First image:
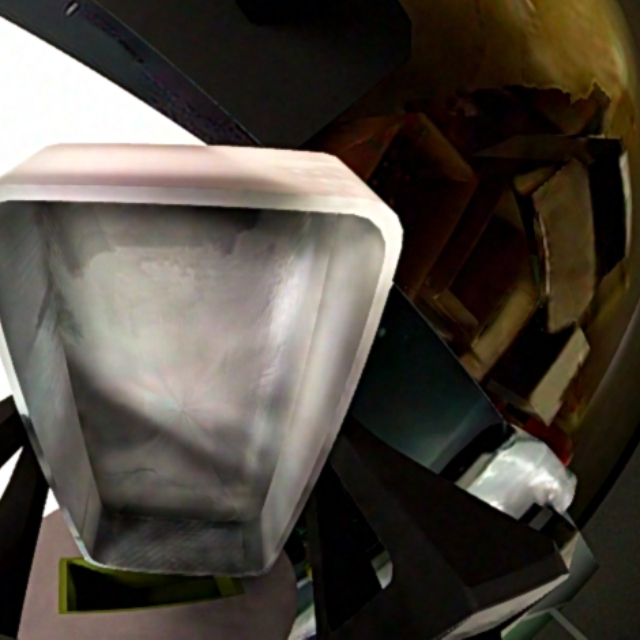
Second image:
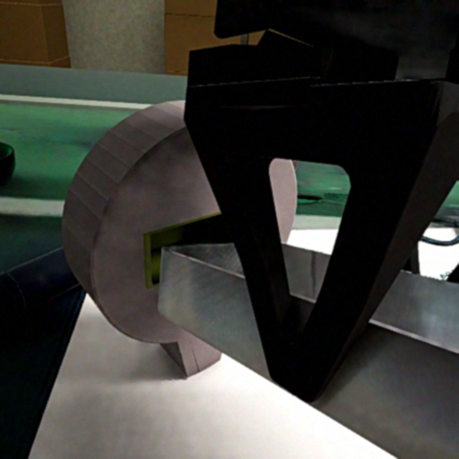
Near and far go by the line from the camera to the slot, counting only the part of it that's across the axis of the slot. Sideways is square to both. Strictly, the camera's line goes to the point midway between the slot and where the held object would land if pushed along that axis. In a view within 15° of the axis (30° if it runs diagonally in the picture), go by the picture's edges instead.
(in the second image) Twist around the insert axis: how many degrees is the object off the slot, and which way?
14.4°, clockwise
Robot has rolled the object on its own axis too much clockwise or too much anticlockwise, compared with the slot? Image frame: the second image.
clockwise
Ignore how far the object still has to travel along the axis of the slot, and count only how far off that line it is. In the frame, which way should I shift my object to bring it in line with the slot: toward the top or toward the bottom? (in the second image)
top
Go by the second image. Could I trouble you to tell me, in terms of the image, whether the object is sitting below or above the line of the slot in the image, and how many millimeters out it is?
Below, 9 mm
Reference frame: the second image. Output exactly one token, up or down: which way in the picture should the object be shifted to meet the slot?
up
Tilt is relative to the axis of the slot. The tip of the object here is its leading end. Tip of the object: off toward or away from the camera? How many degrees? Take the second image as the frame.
Away, 9.1°
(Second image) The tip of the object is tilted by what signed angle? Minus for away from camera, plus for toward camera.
-9.1°
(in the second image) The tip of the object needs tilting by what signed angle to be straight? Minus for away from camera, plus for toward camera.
+9.1°
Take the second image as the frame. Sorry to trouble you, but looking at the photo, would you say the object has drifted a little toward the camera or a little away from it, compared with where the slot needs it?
toward
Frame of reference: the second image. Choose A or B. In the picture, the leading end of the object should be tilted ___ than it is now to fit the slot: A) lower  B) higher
B
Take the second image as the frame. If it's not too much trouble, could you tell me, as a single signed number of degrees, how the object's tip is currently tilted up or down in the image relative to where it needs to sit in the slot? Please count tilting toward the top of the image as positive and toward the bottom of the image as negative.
-12.5°
